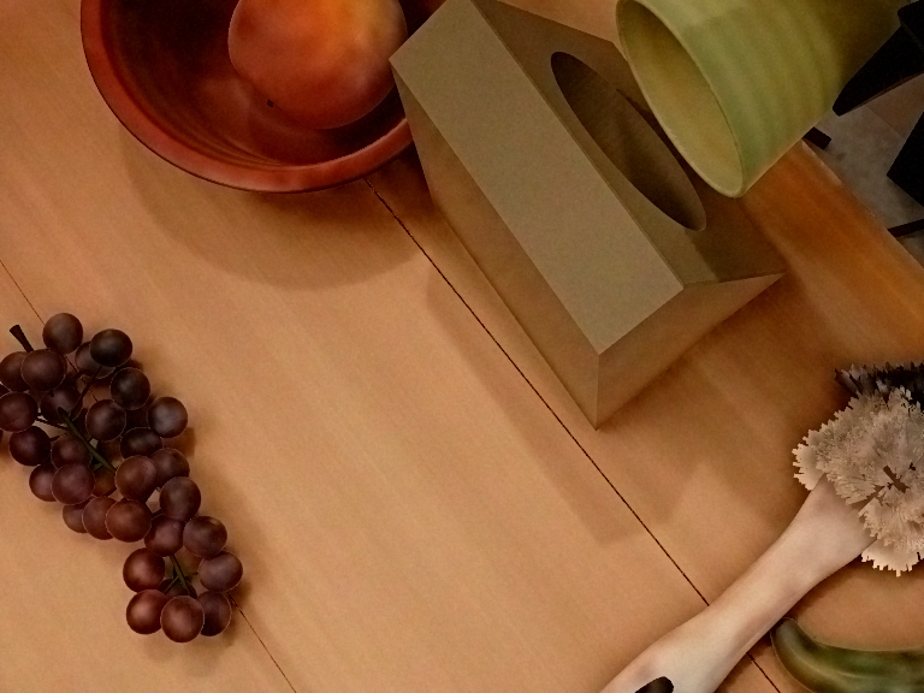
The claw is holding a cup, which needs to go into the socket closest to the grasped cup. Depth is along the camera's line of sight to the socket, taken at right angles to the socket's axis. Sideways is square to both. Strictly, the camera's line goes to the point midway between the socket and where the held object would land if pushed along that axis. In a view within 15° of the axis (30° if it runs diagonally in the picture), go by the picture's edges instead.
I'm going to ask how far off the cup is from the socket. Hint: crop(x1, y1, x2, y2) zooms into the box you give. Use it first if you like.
crop(450, 0, 920, 470)
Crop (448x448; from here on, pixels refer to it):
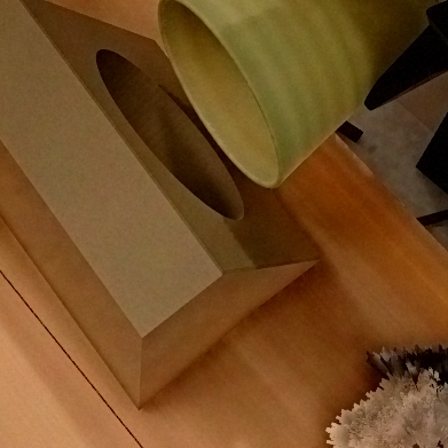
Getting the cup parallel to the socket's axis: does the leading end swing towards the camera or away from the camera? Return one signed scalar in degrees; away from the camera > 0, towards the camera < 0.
25.5
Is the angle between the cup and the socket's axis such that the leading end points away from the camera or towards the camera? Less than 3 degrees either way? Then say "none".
towards
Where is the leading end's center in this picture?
(216, 94)
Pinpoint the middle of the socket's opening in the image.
(172, 133)
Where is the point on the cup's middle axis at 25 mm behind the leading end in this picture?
(275, 58)
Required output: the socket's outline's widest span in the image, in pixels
220
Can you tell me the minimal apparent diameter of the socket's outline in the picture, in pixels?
50
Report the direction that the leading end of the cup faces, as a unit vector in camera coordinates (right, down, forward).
[-0.85, 0.53, -0.02]
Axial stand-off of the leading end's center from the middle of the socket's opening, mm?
21.4 mm
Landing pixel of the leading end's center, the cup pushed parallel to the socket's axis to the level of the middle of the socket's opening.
(171, 133)
